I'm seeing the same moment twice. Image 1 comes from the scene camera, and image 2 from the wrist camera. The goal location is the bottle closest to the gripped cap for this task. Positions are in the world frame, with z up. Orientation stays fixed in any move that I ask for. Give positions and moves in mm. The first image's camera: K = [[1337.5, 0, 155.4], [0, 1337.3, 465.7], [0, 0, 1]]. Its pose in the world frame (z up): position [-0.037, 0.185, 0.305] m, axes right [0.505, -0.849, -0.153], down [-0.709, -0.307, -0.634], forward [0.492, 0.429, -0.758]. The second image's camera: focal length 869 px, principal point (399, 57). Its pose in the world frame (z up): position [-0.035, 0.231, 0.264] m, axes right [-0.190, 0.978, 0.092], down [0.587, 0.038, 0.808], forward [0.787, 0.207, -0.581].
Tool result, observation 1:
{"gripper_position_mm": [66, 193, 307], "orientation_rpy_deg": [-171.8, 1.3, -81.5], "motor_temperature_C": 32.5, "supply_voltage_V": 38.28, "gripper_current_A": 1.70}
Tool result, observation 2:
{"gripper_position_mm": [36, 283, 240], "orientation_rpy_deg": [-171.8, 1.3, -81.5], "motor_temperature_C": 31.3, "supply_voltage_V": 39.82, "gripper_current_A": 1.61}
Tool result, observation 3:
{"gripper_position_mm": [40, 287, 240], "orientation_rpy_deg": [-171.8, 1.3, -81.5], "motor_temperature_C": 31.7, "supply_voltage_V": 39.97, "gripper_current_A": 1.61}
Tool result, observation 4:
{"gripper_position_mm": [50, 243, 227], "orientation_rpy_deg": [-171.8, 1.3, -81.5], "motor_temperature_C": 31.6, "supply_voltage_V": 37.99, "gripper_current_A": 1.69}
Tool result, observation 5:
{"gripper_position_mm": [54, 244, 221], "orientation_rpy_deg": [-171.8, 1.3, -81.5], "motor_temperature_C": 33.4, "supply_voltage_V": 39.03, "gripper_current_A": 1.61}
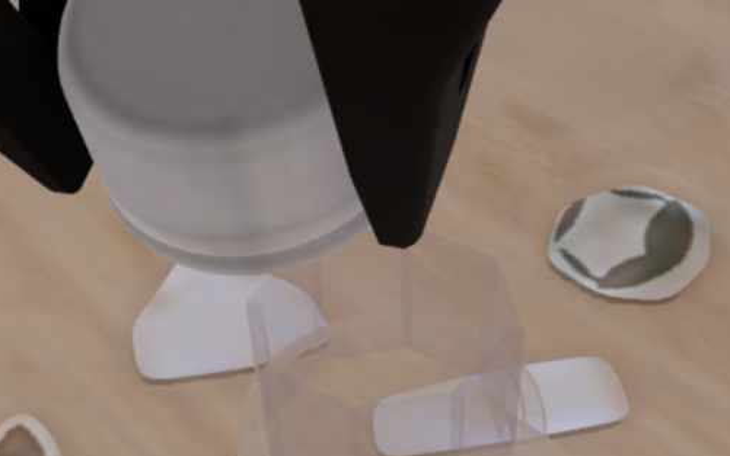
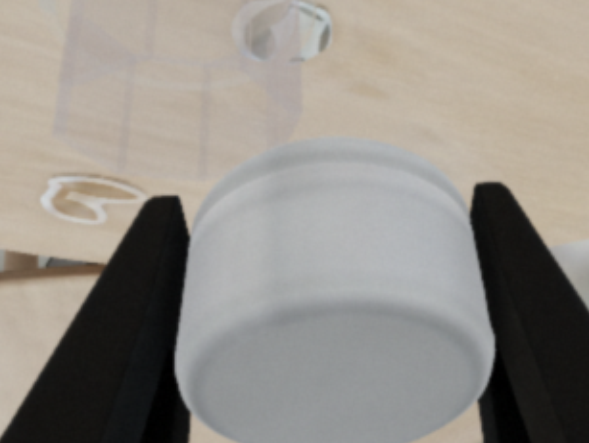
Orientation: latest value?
[-171.8, 1.3, -81.5]

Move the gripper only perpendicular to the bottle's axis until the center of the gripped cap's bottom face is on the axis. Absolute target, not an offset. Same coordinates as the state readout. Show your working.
Now at [54, 244, 221]
Move by [-11, -18, 0]
x: 54 - 11 = 43
y: 244 - 18 = 226
z: 221 + 0 = 221
So: [43, 226, 221]

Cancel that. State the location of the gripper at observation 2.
[36, 283, 240]

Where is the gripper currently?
[54, 244, 221]
